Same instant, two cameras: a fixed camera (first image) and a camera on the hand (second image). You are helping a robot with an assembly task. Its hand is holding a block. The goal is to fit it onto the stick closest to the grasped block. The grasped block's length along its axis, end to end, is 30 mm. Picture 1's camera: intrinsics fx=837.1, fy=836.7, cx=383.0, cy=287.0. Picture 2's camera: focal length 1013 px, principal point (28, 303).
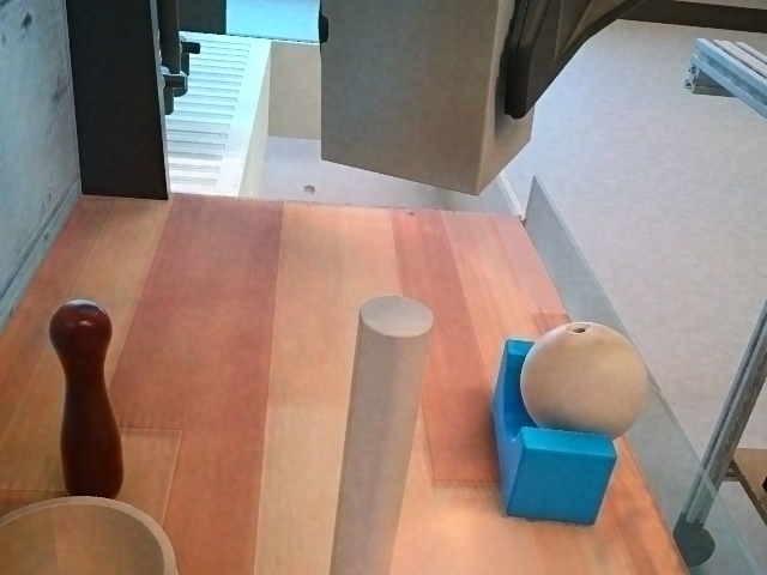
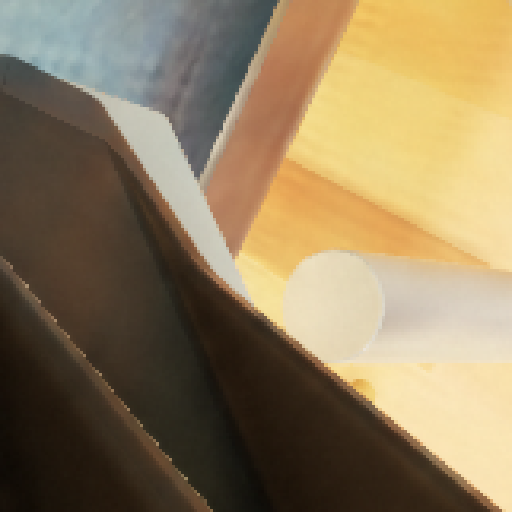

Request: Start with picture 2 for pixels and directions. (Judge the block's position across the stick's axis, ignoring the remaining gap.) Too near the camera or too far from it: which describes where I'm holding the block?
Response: Too far from it.
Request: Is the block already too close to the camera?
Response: No
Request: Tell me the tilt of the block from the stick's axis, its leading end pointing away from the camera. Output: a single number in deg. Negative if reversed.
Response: 1.3
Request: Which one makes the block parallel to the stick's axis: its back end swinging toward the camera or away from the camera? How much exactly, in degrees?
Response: away, 1.3°
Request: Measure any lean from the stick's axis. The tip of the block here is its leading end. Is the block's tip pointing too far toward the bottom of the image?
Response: Yes
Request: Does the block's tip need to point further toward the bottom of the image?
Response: No
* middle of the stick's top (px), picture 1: (396, 314)
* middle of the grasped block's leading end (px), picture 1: (429, 150)
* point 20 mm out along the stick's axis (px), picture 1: (409, 224)
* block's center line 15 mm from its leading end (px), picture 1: (435, 65)
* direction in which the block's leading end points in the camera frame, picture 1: [-0.04, 0.85, 0.52]
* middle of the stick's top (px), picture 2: (329, 306)
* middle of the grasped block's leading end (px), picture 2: (120, 292)
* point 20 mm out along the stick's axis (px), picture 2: (233, 299)
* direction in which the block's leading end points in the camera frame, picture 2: [0.73, 0.10, 0.67]
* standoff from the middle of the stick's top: 35.8 mm
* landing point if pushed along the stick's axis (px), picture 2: (309, 304)
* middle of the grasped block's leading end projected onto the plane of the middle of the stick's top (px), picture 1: (404, 321)
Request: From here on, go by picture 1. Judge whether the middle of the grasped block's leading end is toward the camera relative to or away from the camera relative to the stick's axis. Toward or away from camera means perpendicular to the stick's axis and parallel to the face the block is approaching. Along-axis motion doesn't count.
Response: toward
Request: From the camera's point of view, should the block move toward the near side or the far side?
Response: Toward the far side.
